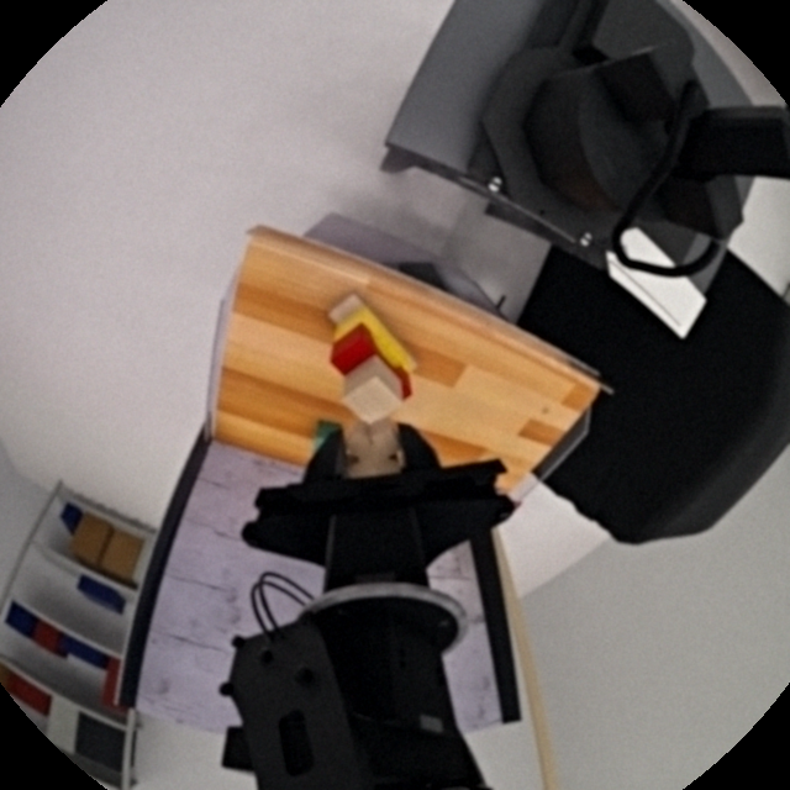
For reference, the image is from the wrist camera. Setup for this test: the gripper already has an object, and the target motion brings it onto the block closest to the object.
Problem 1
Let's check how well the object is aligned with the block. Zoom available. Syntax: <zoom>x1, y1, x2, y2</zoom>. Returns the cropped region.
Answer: <zoom>270, 330, 450, 510</zoom>
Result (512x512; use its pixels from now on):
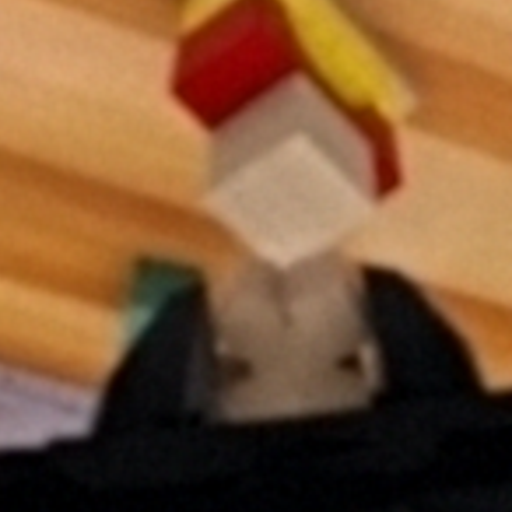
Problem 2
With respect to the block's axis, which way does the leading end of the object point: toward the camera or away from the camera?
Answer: Away
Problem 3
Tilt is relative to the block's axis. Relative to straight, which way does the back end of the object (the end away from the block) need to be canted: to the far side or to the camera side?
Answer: Far side
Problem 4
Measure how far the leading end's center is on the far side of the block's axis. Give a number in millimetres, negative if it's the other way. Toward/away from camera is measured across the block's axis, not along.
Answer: -0.3
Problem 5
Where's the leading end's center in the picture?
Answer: (291, 315)
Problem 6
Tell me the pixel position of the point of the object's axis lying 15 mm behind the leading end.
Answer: (291, 341)
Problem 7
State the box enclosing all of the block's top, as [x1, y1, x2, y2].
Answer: [199, 134, 380, 277]
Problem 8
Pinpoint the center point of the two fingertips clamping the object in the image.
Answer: (290, 330)
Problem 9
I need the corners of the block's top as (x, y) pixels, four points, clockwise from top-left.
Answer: (199, 204), (300, 134), (380, 216), (282, 277)
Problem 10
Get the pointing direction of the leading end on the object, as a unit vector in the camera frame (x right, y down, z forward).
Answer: [-0.06, -0.18, 0.98]
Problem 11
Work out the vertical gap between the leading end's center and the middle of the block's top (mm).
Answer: 34.4
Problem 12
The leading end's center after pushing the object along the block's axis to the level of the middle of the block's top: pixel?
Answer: (290, 209)
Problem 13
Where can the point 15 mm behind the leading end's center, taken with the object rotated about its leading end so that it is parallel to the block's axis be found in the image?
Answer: (292, 371)
